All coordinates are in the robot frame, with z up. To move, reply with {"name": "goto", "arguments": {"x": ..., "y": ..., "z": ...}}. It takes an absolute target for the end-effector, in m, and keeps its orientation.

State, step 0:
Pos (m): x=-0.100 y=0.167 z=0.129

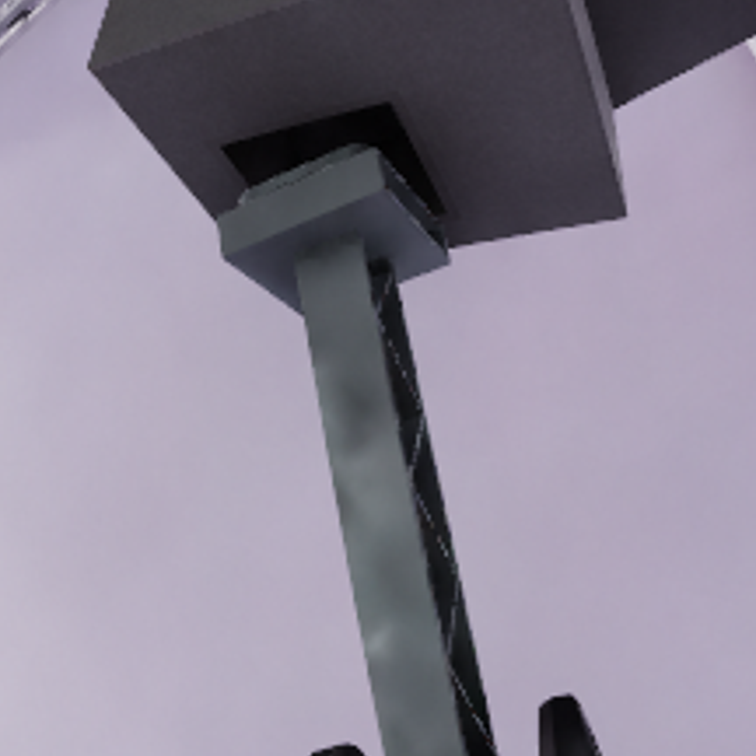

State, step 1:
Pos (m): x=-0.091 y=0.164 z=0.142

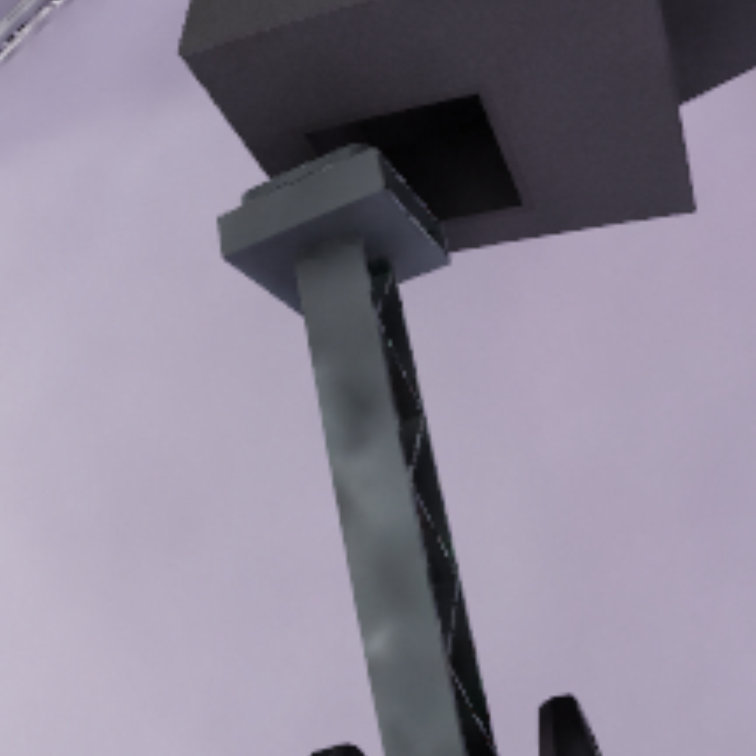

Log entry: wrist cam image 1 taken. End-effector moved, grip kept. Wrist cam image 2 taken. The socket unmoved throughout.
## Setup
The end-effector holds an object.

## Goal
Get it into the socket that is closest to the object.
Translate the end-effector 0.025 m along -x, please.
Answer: {"name": "goto", "arguments": {"x": -0.116, "y": 0.164, "z": 0.142}}
